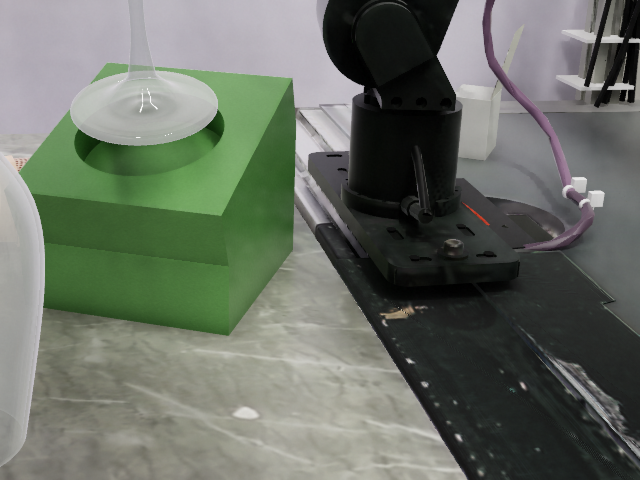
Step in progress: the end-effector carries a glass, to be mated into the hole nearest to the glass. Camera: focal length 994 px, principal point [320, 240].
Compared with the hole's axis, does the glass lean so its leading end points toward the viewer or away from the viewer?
toward

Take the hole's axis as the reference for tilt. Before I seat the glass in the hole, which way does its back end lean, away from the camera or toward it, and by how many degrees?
Away from the camera, by 3 degrees.

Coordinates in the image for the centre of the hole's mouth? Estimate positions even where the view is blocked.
[149, 131]

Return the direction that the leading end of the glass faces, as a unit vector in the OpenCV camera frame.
[-0.02, 0.81, 0.58]

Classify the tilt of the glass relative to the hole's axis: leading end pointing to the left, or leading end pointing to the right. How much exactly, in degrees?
5° left

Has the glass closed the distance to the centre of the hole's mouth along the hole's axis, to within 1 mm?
no

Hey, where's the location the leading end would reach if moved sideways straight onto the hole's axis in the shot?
[145, 111]

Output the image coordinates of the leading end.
[145, 110]

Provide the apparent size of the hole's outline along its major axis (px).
151

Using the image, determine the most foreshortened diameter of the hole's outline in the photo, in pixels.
81

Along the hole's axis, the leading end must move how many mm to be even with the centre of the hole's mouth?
11.7 mm

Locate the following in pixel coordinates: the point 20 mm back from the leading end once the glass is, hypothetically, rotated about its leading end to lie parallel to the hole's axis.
[138, 74]
